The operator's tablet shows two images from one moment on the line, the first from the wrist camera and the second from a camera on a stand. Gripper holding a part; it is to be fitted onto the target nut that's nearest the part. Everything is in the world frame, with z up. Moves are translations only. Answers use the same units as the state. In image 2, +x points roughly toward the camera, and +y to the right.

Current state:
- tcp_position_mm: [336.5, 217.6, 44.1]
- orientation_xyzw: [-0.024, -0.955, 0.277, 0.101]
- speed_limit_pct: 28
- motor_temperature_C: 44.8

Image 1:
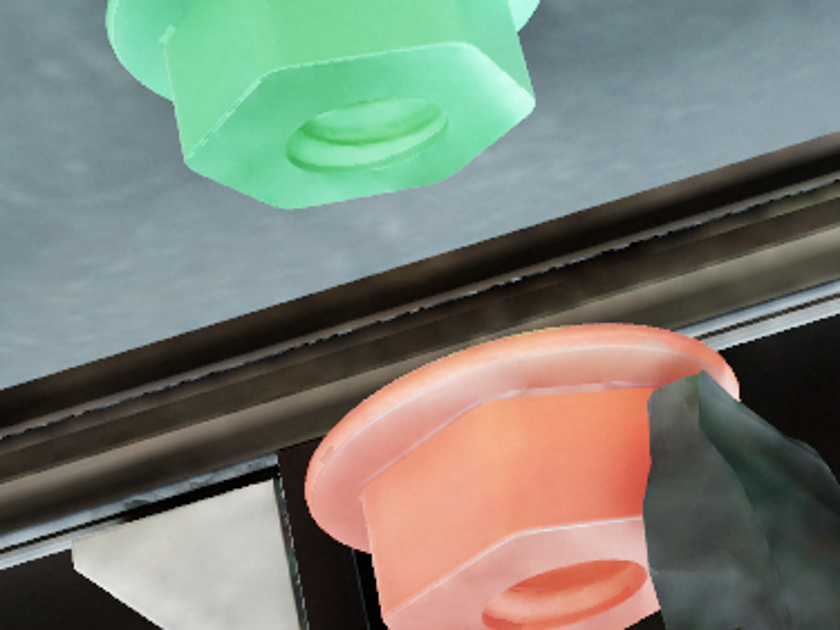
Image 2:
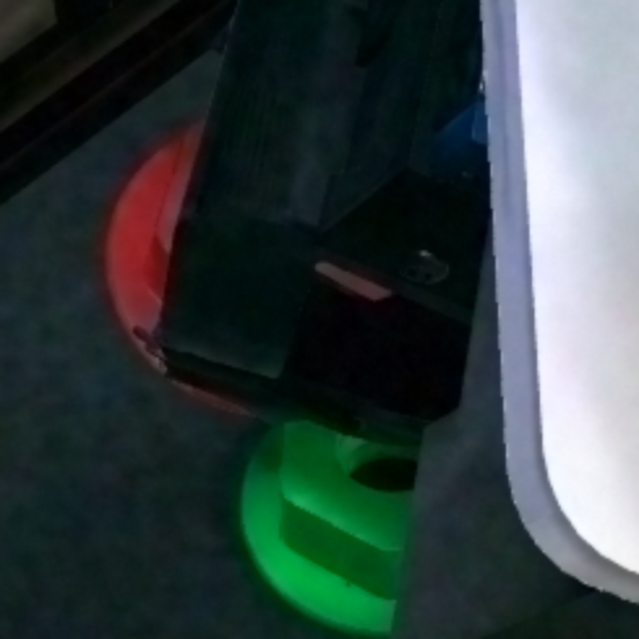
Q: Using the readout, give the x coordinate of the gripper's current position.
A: 336.5
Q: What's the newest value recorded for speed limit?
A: 28%
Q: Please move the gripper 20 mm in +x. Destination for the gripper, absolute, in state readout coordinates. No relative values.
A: [356.5, 217.6, 44.1]
